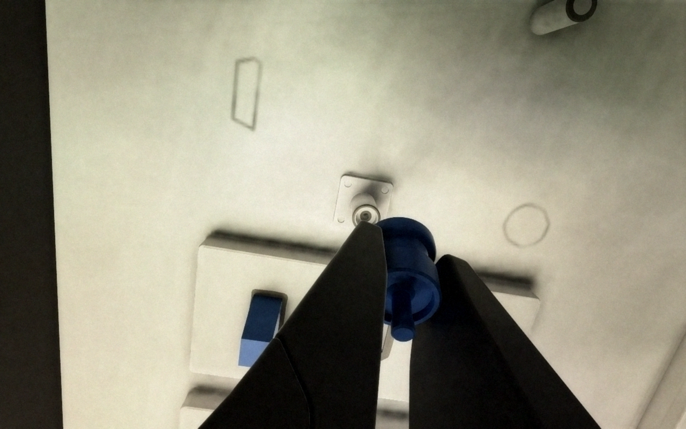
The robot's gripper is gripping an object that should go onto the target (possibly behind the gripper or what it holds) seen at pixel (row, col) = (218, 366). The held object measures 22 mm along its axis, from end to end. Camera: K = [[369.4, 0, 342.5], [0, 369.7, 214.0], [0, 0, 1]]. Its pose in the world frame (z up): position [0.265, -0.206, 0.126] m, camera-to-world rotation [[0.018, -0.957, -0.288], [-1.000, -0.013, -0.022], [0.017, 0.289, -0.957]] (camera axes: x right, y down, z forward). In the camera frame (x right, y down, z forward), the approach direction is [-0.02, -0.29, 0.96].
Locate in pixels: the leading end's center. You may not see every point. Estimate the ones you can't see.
[397, 246]
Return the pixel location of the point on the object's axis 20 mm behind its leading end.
[402, 323]
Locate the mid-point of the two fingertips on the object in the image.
[393, 257]
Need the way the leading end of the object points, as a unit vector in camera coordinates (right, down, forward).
[0.09, -0.52, 0.85]
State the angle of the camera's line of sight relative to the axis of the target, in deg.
18°
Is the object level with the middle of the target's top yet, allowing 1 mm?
no
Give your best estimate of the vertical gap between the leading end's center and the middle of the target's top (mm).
34 mm
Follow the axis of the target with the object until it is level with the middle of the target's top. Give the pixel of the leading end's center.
[378, 202]
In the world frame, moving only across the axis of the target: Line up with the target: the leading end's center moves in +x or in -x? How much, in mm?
-x, 5 mm
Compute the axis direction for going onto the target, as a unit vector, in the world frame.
[0.00, 0.00, -1.00]
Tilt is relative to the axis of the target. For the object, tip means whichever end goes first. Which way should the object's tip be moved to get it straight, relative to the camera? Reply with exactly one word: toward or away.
away
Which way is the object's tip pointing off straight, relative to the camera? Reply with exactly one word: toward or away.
toward
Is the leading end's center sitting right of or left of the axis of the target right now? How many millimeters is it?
right, 5 mm
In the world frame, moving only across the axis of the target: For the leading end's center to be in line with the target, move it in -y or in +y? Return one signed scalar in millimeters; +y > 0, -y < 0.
3
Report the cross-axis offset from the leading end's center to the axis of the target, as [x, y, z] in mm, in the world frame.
[-4.9, 3.4, 0.0]
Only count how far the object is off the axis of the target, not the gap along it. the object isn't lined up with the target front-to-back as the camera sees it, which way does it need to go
back, away from the camera
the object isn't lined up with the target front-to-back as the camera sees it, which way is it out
forward, toward the camera
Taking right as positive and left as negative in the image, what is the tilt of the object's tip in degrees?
11°
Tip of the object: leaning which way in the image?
Right
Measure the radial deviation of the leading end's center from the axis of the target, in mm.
6 mm
